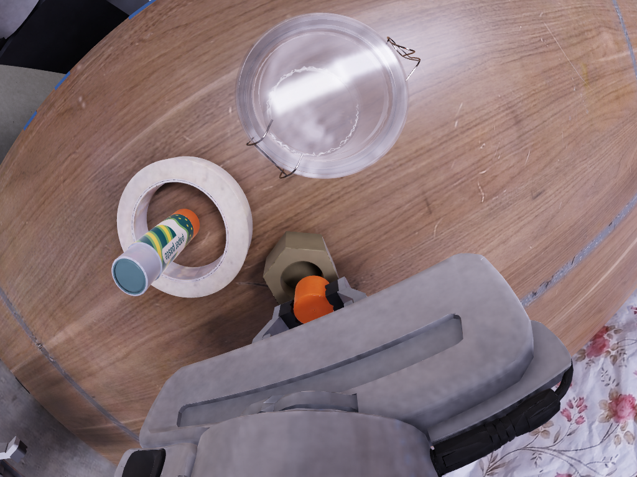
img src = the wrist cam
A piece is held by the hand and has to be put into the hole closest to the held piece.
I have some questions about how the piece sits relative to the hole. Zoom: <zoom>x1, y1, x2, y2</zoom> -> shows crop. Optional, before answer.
<zoom>240, 230, 350, 340</zoom>
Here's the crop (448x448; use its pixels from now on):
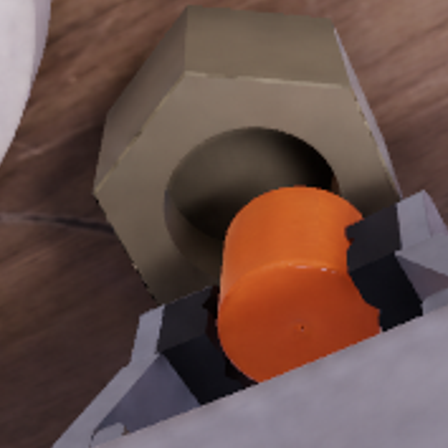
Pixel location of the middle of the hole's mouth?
x=252, y=208
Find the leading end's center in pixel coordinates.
x=298, y=251
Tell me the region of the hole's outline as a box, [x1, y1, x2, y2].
[163, 127, 341, 283]
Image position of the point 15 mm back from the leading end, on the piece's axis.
x=299, y=298
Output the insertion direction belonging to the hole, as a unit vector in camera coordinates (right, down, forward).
[-0.09, -0.34, 0.94]
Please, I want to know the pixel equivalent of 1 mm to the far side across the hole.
4.8
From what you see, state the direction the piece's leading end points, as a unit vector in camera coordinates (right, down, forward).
[-0.02, -0.37, 0.93]
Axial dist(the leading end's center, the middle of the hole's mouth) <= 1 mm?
No
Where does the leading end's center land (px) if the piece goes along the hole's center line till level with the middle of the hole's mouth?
x=296, y=232
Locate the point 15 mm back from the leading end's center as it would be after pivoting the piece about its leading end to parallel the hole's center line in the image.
x=305, y=296
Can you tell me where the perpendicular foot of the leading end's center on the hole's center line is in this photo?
x=254, y=226
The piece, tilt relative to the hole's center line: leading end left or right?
Right
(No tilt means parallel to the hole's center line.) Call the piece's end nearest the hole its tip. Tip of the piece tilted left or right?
Right
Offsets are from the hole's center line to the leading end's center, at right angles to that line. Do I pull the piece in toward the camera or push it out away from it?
Pull it in toward the camera, 6.0 mm.
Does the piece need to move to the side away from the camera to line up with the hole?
No
